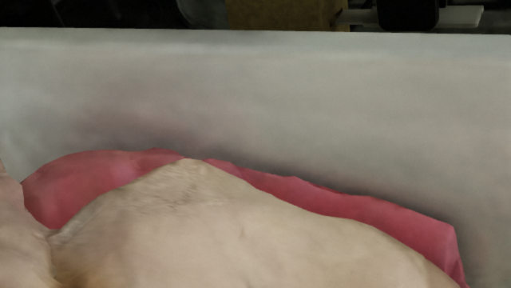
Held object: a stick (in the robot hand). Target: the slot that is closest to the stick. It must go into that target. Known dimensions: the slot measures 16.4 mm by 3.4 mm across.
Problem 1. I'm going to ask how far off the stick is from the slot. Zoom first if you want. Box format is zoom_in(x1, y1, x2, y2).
zoom_in(300, 0, 500, 200)
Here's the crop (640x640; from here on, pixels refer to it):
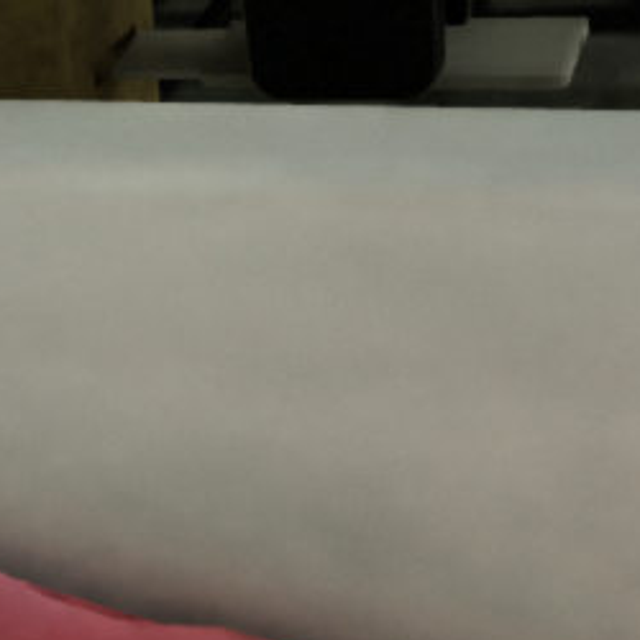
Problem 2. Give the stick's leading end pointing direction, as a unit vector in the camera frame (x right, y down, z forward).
[-0.89, -0.08, 0.45]
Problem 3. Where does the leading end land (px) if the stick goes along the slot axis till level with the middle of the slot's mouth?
(108, 54)
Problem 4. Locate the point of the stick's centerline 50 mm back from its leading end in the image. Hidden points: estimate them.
(526, 53)
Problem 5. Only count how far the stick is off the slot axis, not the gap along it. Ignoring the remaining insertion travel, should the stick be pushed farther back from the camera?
Yes.
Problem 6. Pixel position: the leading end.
(125, 54)
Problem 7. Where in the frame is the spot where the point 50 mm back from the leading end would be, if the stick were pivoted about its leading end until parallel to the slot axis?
(526, 54)
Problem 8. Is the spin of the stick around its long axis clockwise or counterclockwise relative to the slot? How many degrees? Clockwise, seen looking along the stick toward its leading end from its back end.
Counterclockwise, 7°
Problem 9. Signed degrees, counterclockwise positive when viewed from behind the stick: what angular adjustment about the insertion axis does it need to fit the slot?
-7
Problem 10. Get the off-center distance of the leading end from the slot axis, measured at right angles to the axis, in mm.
2.9 mm
